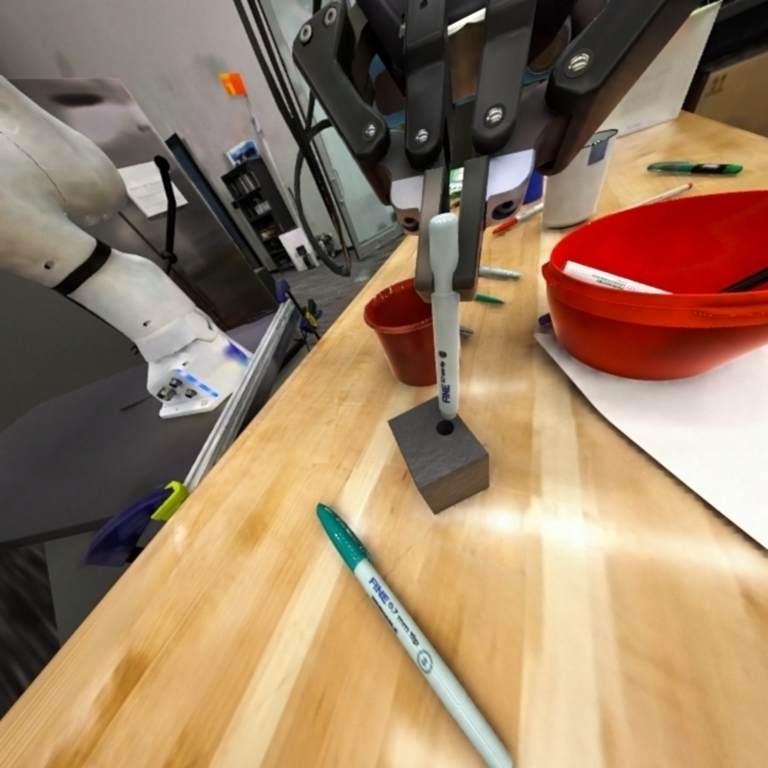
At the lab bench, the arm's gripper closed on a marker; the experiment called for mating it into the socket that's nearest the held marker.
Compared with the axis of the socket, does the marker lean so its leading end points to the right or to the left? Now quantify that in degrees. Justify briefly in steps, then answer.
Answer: Leading end at [449, 420]
50 mm back along its center line: [447, 361]
If it were straight, that would be at [435, 362]
The difference has a component of 11.3 px to the right
At about 2.2 px/mm, that's 11.3 / 2.2 = 5.1 mm
Its back end leans asin(5.1 / 50) = 6° that way, so its leading end points to the left
Answer: 6 degrees left
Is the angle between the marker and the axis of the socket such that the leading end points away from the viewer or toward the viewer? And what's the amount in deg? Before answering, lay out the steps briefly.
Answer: Leading end at [449, 420]
50 mm back along its center line: [447, 361]
If it were straight, that would be at [435, 362]
The difference has a component of 1.7 px toward the viewer
At about 1.44 px/mm, that's 1.7 / 1.44 = 1.2 mm
Its back end leans asin(1.2 / 50) = 1° that way, so its leading end points away from the viewer
Answer: 1 degree away
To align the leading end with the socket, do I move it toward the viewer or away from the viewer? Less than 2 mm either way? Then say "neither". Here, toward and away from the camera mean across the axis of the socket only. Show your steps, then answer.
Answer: Leading end at [449, 420], socket at [445, 427]
Gap along the axis ≈ 1.4 mm
Pushed straight in, it lands at [449, 421]
Its miss has a component of 5.3 px away from the viewer
Scale that way ≈ 1.39 px/mm
Offset = 5.3 / 1.39 = 3.8 mm
Answer: toward
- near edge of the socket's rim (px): [446, 435]
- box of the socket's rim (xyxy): [436, 420, 454, 435]
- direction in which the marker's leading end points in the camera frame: [0.22, 0.66, 0.72]
